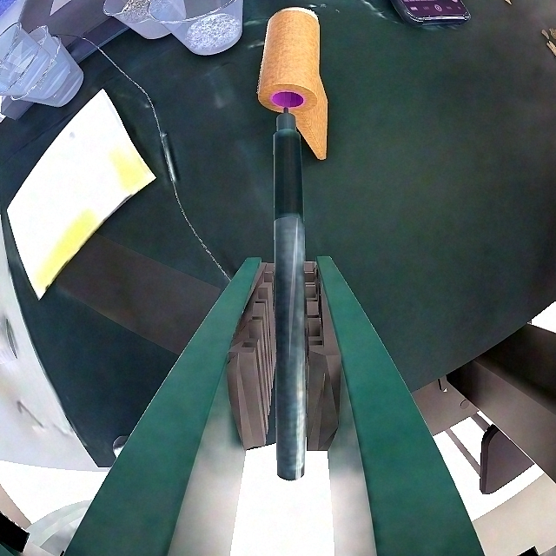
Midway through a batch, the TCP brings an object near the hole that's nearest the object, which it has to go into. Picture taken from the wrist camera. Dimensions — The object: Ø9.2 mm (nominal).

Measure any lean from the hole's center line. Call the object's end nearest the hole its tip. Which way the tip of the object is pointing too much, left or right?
It points too much to the left.
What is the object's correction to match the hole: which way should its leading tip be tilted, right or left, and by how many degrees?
Right, 5 degrees
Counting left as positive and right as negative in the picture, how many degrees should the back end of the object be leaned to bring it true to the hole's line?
5°
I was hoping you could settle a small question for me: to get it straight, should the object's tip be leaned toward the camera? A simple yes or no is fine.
Yes
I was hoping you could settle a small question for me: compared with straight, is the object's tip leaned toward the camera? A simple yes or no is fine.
No
